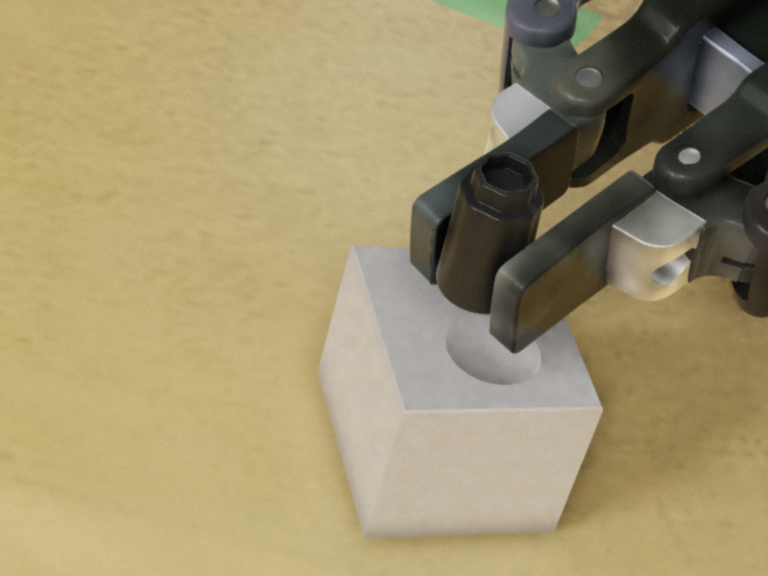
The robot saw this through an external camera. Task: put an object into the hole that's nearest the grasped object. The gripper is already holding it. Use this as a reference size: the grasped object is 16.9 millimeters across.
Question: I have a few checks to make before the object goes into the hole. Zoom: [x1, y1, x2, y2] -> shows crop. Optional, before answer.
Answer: [330, 130, 660, 460]
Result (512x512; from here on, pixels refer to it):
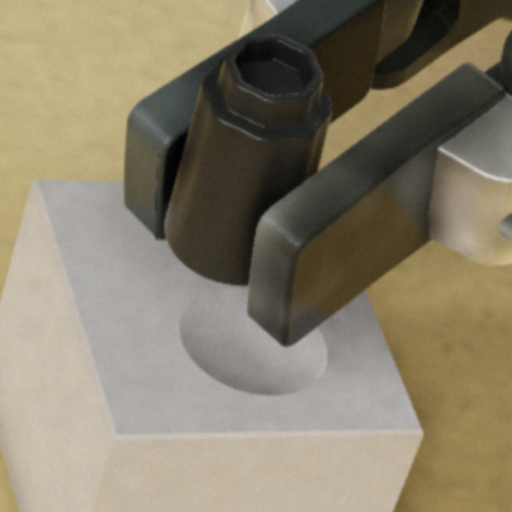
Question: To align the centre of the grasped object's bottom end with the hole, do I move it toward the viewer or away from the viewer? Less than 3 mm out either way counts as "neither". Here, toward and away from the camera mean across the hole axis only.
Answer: neither
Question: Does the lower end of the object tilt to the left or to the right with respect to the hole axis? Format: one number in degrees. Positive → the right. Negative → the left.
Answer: 3
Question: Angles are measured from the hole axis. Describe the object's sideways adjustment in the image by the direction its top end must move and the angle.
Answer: Right, 3°
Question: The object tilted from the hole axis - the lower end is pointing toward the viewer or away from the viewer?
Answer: away
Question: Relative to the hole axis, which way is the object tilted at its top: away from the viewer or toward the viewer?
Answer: toward
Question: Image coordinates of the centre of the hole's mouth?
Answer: x=253, y=341
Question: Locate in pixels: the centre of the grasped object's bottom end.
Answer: x=231, y=236
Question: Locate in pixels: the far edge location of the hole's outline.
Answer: x=268, y=294
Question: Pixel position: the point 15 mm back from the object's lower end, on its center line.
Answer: x=253, y=151
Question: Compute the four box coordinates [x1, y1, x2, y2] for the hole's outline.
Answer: [179, 288, 327, 395]
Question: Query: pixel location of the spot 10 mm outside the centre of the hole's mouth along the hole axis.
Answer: x=273, y=284
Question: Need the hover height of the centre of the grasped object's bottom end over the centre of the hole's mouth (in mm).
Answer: 15.2 mm
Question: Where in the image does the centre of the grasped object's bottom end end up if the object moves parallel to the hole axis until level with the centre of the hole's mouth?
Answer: x=203, y=323
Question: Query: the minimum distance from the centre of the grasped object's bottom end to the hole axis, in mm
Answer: 6.8 mm
